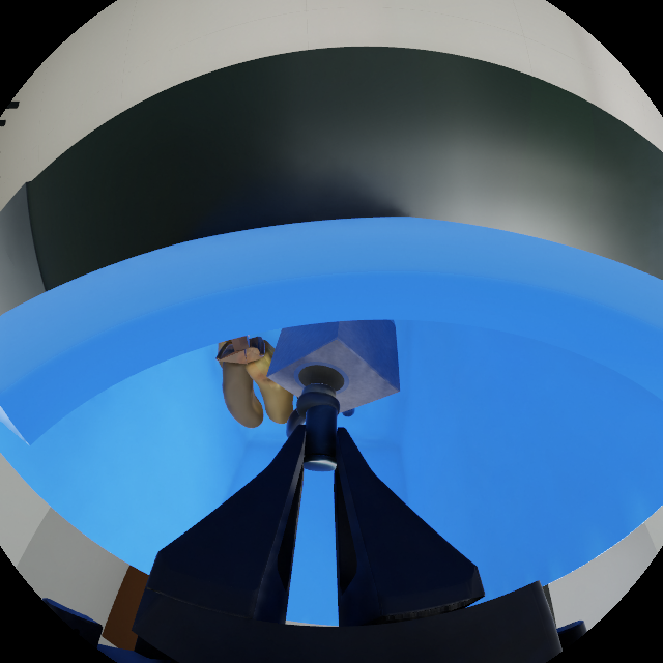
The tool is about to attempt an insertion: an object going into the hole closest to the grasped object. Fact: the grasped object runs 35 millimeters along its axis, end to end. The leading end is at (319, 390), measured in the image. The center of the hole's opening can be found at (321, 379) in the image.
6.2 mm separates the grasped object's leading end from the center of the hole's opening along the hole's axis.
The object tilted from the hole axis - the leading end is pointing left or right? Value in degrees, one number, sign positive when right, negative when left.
-5
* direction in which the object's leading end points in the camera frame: [0.03, -0.71, 0.71]
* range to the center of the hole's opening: 12.5 cm
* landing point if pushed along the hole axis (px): (321, 379)
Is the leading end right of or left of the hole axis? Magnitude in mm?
left, 0.1 mm
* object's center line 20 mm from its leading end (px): (316, 432)
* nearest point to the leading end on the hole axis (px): (319, 391)
